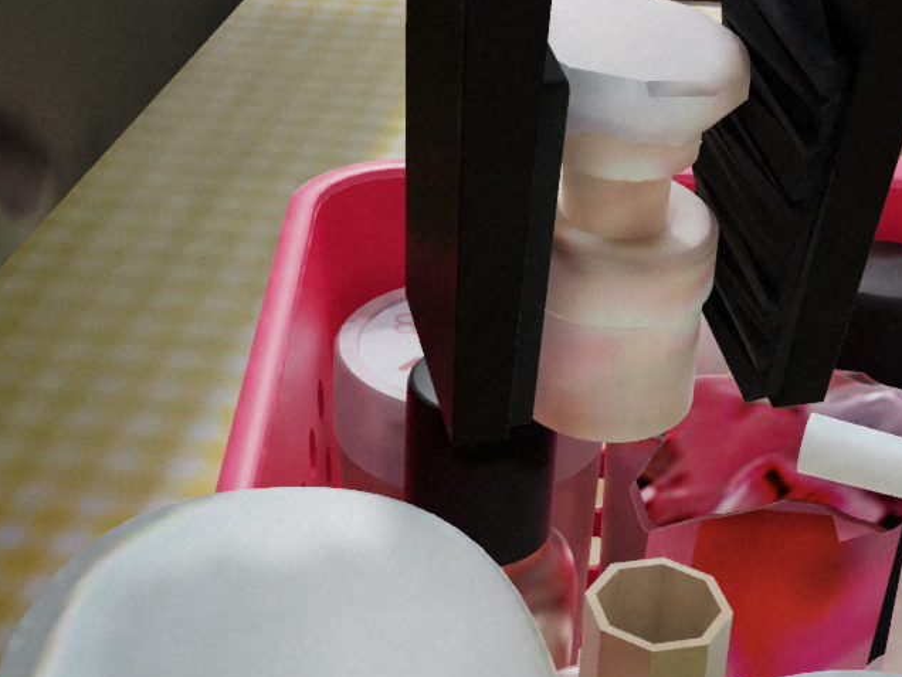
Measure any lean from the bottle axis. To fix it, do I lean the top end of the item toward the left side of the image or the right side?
Left side
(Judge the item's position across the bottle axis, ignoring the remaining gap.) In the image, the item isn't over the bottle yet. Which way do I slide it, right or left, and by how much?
Right, 10.0 mm
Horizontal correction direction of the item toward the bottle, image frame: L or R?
R
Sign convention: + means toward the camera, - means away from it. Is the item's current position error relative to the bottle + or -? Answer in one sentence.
The error is -.
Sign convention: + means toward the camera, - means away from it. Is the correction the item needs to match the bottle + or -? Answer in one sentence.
The correction is +.
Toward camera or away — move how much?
0.8 mm toward the camera.
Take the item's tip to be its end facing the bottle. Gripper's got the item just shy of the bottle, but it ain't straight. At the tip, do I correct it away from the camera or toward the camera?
Toward
